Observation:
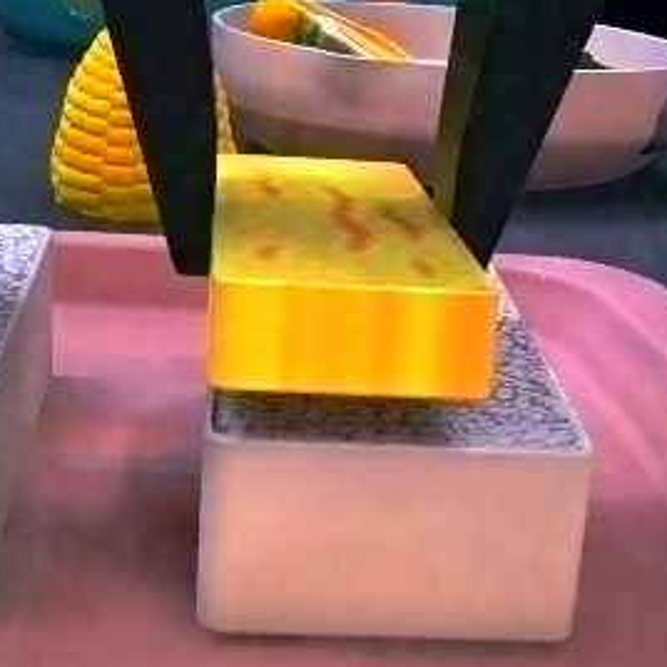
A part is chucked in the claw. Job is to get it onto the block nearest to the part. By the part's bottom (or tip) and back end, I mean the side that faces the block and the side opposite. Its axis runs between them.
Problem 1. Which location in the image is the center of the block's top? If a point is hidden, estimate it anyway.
(376, 322)

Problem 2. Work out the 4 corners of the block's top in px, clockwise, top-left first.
(218, 234), (493, 247), (603, 450), (200, 435)

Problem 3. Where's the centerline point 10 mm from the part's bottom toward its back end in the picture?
(330, 212)

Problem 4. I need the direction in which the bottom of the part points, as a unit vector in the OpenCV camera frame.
[-0.07, 0.97, 0.24]

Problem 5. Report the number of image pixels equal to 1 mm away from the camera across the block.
2.7

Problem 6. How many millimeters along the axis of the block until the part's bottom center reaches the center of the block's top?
3.1 mm

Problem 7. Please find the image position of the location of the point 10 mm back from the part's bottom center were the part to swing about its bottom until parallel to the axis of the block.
(329, 213)

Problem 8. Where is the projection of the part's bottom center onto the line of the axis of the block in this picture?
(378, 296)

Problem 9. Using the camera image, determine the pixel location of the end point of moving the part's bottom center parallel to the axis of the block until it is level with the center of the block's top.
(322, 327)

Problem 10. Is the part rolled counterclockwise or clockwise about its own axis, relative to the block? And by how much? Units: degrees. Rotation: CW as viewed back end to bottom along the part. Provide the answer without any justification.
1° counterclockwise

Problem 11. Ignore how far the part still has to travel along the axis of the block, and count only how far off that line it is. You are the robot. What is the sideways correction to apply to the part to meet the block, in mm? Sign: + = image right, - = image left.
+6.0 mm

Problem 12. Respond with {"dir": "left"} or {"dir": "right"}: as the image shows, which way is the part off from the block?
{"dir": "left"}

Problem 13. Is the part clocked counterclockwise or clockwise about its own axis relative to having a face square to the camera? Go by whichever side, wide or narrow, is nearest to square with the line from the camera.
Counterclockwise

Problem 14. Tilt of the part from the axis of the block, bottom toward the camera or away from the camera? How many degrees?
4° toward

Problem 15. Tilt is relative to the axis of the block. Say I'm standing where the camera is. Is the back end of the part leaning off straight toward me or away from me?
Away
